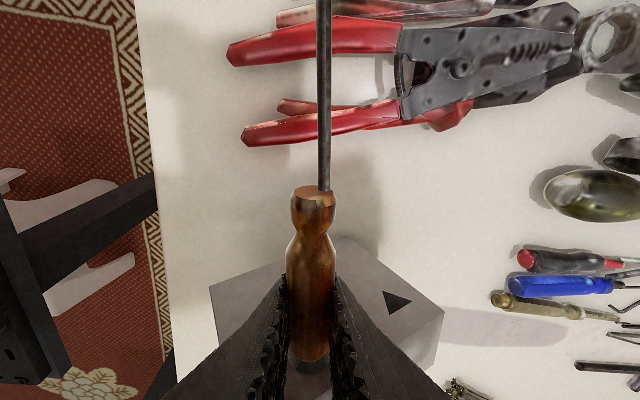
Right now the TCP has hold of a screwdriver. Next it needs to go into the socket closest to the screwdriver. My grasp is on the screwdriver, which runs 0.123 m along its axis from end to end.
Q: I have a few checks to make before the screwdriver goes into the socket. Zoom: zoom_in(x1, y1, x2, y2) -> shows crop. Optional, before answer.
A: zoom_in(190, 170, 420, 400)
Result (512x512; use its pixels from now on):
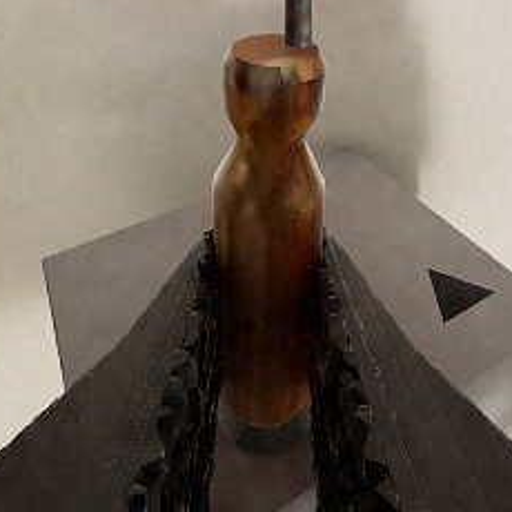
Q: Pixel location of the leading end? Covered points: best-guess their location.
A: [265, 387]
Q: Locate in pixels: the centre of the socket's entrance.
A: [266, 402]
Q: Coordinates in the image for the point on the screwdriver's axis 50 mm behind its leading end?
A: [271, 156]
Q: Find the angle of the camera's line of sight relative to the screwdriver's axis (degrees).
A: 35°
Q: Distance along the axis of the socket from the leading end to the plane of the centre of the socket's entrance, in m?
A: 0.0047 m
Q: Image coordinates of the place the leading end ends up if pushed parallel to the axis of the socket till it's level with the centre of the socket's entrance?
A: [267, 404]
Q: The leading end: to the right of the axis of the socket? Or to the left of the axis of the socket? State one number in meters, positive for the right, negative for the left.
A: 0.0001
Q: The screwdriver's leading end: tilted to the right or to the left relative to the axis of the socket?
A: left
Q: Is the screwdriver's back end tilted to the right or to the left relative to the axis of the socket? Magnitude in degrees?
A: right, 5°
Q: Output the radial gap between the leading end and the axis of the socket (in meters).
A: 0.0003 m
